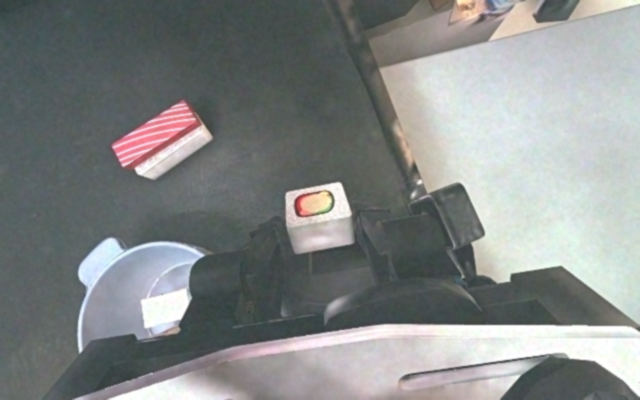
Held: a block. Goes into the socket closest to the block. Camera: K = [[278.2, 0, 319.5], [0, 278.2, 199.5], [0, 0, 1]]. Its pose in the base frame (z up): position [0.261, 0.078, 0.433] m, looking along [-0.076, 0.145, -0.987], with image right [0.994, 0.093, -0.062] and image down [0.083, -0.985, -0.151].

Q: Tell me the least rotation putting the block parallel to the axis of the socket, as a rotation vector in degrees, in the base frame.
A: [-14, -4, 0]
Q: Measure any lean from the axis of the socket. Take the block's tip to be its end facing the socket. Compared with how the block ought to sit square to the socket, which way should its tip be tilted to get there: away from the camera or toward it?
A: Toward it
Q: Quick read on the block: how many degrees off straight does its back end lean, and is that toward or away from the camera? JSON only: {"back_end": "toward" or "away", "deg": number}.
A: {"back_end": "toward", "deg": 14}
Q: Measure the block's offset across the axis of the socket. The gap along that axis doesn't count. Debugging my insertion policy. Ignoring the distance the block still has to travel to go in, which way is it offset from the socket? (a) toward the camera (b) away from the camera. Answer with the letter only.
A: b
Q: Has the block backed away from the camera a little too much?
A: Yes
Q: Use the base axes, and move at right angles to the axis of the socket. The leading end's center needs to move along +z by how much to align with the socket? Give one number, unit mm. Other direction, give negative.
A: +4
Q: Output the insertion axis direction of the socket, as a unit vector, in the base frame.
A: [0.22, -0.84, -0.50]
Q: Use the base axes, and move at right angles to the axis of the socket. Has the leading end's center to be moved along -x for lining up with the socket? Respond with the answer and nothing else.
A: No
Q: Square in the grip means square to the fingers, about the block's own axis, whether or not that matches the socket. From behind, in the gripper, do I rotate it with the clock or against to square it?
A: with
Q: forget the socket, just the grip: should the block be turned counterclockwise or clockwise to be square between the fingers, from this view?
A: clockwise
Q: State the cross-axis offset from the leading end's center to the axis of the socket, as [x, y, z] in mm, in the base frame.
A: [10.1, 0.0, 4.4]
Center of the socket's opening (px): (340, 251)
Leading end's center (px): (321, 229)
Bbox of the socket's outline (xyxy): [308, 231, 380, 276]
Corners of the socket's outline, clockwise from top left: (309, 240), (367, 231), (380, 264), (308, 276)
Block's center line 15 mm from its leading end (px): (317, 211)
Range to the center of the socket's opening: 18.4 cm
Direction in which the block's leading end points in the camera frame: [0.16, 0.81, 0.57]
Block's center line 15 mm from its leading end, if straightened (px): (317, 208)
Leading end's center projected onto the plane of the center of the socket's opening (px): (325, 249)
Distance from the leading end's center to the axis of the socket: 11 mm
